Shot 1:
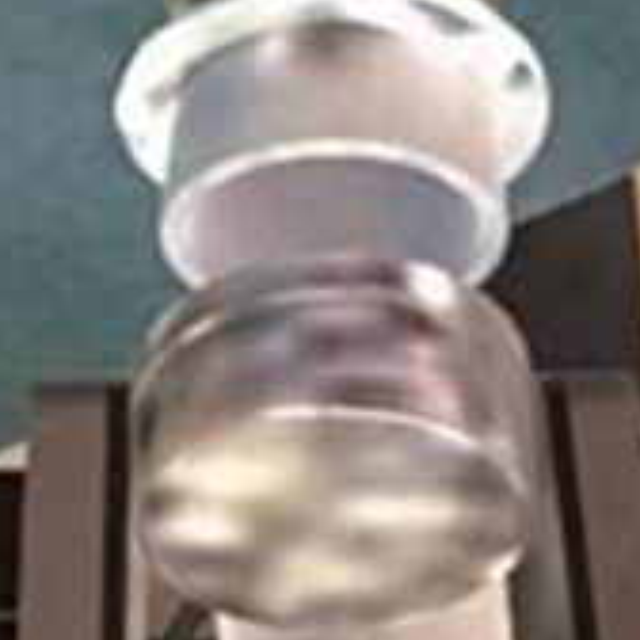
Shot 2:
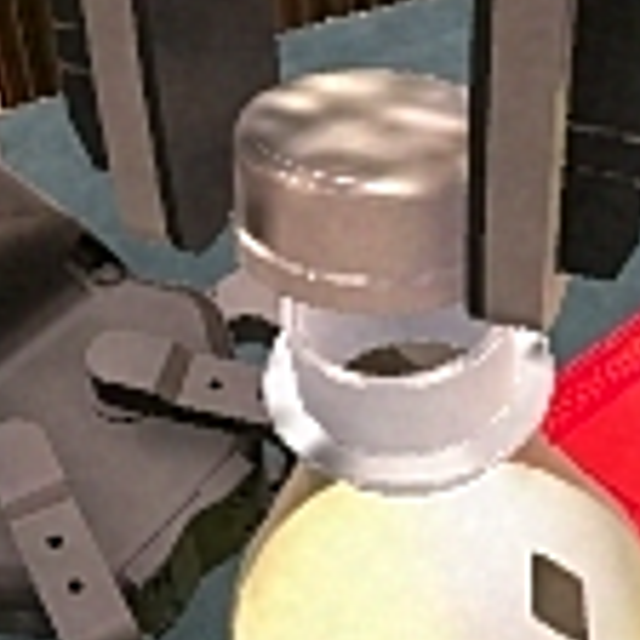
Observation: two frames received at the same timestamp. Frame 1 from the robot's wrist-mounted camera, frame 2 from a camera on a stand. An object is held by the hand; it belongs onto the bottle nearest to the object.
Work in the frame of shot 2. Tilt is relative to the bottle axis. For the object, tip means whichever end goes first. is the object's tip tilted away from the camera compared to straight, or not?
no
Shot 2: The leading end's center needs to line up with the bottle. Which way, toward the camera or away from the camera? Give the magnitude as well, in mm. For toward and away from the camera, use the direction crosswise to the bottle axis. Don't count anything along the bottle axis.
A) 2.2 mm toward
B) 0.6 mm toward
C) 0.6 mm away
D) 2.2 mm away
D
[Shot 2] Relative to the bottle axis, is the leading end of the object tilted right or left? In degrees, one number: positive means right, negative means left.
-6
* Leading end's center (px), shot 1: (330, 387)
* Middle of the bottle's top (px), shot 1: (334, 243)
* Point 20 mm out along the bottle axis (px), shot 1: (338, 499)
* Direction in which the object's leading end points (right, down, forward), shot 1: [-0.03, -0.81, 0.59]
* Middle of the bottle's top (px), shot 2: (397, 298)
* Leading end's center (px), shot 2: (376, 238)
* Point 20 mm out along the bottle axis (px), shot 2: (380, 142)
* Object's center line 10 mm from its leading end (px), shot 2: (377, 144)
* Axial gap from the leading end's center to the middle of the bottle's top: 10.3 mm
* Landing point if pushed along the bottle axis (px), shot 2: (386, 314)
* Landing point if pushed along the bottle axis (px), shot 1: (328, 262)
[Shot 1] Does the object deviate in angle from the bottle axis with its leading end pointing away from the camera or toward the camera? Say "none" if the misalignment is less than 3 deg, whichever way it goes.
Away
